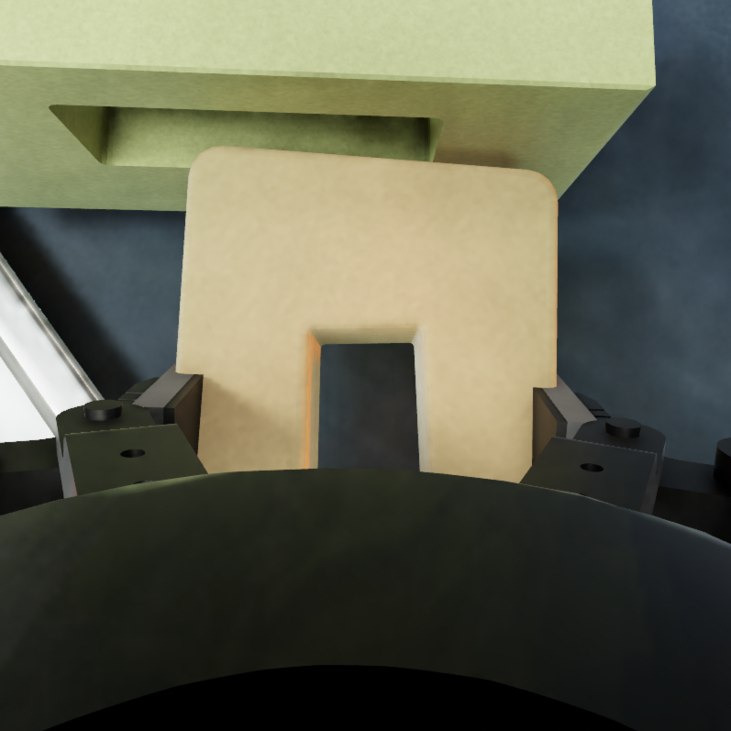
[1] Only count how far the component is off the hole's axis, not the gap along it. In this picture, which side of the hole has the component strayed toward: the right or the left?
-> It has strayed toward the right.
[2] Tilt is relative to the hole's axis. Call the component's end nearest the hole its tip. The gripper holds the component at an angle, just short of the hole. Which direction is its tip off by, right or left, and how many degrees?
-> Right, 3 degrees
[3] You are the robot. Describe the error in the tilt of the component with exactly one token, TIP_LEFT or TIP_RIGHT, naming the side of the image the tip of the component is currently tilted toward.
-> TIP_RIGHT
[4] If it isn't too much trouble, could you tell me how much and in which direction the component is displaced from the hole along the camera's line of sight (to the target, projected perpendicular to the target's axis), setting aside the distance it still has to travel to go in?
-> 1.9 mm away from the camera
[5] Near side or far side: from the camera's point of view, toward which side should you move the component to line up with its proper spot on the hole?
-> Near side
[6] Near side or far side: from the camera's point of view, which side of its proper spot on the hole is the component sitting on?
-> Far side
